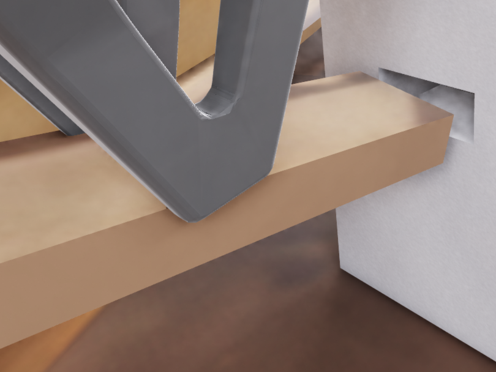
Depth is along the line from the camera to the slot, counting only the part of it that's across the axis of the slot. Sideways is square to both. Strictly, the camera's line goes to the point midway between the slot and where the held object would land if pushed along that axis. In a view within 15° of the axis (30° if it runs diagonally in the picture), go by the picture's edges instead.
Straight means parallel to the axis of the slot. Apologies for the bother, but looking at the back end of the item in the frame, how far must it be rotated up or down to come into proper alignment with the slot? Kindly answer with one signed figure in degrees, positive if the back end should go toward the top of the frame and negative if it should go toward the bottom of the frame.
-6°
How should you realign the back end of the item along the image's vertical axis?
Tilt it down
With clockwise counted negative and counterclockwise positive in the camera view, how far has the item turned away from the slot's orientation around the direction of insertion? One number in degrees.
-8°
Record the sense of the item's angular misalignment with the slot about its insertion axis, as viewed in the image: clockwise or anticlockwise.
clockwise
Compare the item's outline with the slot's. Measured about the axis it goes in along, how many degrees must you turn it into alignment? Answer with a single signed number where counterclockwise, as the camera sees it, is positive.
+8 degrees
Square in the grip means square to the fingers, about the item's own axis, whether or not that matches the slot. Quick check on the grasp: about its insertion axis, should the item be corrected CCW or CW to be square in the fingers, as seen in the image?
CCW
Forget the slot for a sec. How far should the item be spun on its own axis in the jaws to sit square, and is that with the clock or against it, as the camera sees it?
7 degrees against the clock
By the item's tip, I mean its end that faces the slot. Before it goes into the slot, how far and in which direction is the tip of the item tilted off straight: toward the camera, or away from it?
6° away from the camera
